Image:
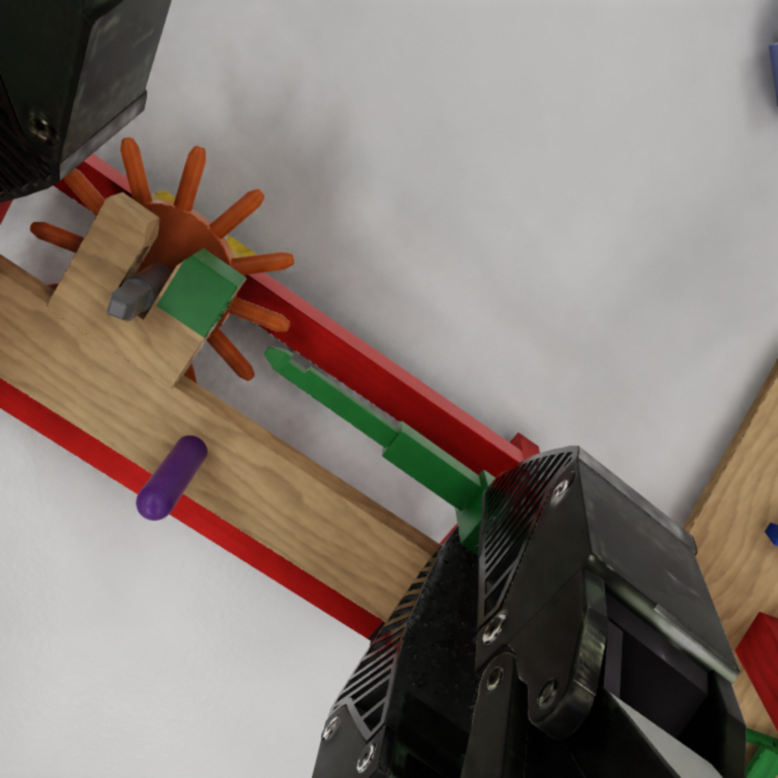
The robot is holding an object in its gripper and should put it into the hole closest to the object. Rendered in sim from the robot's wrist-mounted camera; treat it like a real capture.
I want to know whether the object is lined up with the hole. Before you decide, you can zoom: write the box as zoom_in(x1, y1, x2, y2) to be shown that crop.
zoom_in(160, 290, 370, 500)
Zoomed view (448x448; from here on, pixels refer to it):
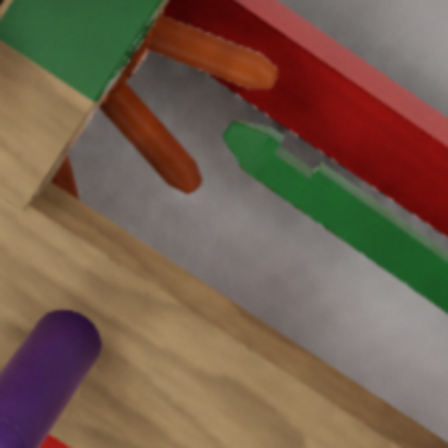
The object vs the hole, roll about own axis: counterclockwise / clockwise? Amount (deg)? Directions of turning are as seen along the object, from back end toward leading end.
clockwise, 6 deg
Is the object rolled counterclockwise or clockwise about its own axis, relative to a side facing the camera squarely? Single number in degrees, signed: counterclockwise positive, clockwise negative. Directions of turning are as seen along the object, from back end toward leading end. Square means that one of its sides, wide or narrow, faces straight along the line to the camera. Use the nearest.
16
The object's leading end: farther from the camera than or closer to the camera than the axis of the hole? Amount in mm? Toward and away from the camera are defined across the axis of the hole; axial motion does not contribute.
Can't tell exactly from this view: probably between 18 mm closer and 0 mm. I'd look again from closer, or from another side.
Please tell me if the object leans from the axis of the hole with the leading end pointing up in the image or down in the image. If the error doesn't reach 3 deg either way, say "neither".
neither
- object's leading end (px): (227, 128)
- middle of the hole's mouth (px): (134, 46)
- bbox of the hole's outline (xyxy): [114, 17, 154, 75]
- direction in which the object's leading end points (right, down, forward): [-0.80, -0.58, -0.15]
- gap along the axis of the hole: 13 mm
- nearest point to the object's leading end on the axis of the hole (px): (236, 113)
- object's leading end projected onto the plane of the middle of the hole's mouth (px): (124, 59)
